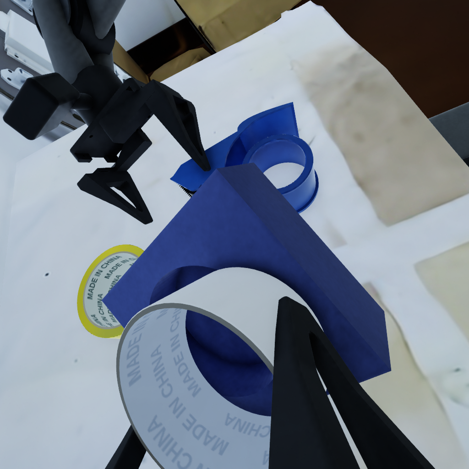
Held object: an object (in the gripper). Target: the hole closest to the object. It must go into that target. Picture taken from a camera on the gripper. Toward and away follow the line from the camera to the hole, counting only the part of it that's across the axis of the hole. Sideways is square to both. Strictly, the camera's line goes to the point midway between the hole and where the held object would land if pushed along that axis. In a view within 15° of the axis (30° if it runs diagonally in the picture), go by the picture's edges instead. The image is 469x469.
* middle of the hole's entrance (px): x=208, y=334
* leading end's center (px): x=246, y=345
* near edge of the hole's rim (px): x=241, y=283
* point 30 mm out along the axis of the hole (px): x=177, y=372
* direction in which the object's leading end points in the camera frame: [0.46, -0.16, 0.87]
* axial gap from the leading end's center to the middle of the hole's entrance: 0.0057 m
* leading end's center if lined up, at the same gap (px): x=203, y=340
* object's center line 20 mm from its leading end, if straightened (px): x=230, y=373
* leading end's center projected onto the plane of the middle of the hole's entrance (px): x=250, y=338

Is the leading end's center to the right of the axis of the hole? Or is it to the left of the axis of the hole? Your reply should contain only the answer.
right

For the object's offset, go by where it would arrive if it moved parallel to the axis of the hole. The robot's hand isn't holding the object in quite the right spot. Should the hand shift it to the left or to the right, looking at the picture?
It should shift it to the left.

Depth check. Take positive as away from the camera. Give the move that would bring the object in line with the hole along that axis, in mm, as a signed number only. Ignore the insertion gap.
+16.9

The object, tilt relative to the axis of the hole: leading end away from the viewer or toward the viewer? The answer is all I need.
away

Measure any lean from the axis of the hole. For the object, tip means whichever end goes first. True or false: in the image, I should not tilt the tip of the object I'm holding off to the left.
False
